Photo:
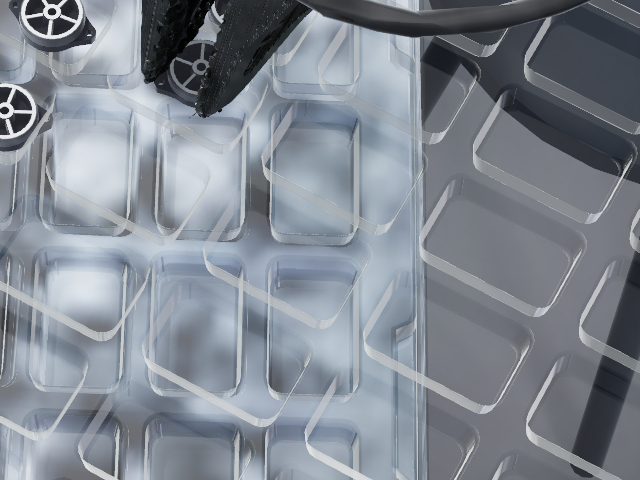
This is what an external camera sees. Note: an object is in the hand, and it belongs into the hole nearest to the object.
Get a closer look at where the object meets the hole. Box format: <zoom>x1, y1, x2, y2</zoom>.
<zoom>30, 0, 390, 360</zoom>
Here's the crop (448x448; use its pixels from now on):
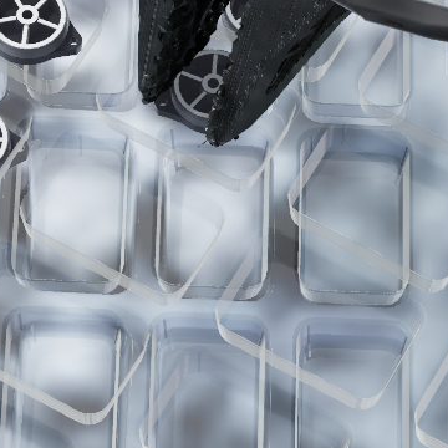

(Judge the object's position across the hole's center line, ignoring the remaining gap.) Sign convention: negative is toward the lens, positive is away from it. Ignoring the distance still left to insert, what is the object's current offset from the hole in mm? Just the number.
-1

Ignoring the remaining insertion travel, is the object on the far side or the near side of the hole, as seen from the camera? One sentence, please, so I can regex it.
It is on the near side.
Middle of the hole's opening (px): (196, 99)
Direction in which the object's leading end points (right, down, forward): [-0.06, 0.41, 0.91]
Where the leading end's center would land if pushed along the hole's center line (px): (212, 103)
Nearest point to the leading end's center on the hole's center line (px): (196, 92)
